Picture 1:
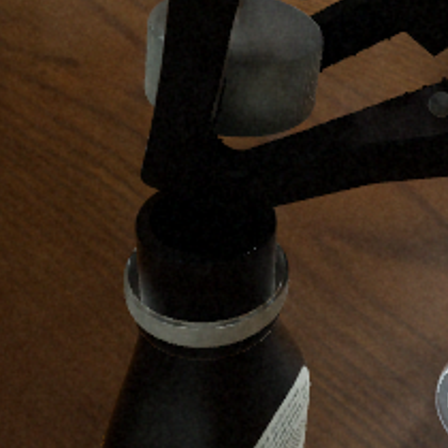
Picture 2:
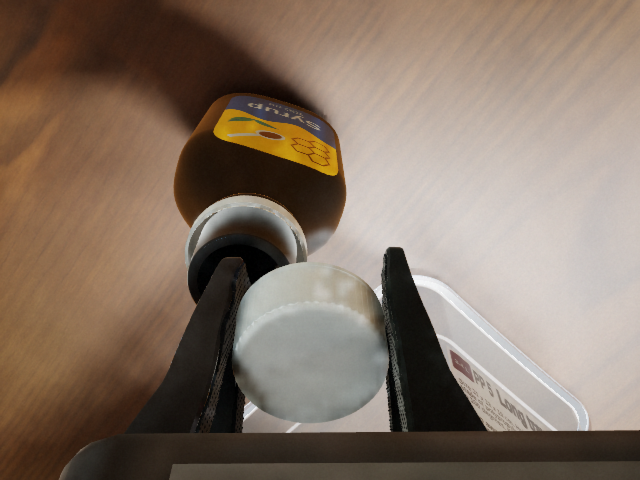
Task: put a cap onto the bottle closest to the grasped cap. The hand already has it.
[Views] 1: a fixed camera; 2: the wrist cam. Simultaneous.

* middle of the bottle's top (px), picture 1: (207, 216)
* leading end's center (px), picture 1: (232, 91)
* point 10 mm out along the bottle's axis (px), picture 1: (206, 171)
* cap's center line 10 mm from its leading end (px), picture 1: (236, 42)
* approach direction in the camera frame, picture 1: [-0.12, 0.81, 0.57]
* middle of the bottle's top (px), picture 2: (240, 283)
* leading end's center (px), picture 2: (310, 324)
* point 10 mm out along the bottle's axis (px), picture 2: (235, 305)
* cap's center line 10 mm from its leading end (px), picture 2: (310, 355)
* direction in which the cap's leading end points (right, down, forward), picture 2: [-0.02, -0.49, 0.87]
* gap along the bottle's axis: 16.8 mm
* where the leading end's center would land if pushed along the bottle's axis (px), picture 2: (311, 285)
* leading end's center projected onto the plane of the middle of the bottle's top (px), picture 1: (232, 165)
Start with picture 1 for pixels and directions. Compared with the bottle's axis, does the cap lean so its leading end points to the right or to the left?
left
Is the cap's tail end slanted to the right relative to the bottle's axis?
yes
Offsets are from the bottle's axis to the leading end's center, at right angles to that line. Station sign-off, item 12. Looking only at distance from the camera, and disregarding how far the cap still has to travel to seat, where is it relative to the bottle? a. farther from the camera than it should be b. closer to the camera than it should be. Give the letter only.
a
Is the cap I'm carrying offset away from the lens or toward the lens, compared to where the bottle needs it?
It's offset away from the lens.
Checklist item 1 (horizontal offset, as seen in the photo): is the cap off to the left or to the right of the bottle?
Right
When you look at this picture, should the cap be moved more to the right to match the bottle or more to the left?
left
